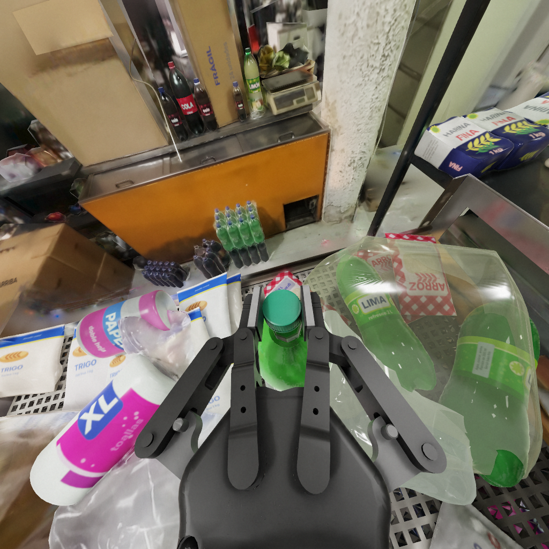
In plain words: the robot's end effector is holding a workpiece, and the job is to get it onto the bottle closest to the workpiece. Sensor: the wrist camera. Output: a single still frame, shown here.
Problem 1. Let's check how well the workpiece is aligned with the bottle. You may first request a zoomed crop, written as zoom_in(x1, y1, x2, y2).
zoom_in(240, 260, 340, 360)
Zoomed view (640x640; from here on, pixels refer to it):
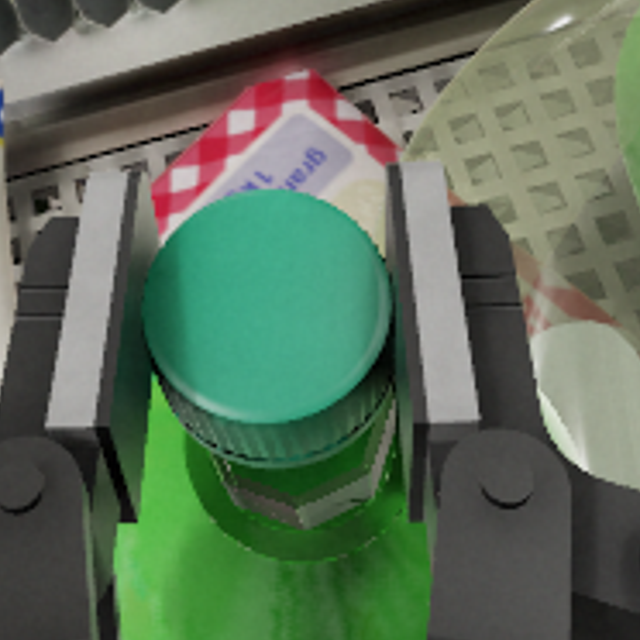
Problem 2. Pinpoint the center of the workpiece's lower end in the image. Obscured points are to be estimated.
(276,346)
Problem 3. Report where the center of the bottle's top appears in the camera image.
(292,402)
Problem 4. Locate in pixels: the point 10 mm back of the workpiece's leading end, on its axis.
(269,317)
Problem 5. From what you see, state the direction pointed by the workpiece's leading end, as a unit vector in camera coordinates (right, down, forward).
[0.12, 0.53, 0.84]
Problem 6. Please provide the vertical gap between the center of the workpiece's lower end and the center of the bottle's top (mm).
2
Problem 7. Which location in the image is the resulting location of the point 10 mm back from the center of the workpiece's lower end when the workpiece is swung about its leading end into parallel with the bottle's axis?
(268,318)
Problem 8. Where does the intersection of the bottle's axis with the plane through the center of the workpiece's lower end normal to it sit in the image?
(291,397)
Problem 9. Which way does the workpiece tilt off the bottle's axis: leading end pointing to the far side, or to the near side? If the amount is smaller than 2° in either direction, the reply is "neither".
neither
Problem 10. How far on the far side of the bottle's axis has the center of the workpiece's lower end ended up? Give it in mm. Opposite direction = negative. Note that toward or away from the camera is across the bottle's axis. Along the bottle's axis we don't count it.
7
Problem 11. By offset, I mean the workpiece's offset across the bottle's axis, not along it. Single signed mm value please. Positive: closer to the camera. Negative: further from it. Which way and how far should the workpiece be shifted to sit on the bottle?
7
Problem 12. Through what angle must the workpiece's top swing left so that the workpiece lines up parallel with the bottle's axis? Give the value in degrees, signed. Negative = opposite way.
1
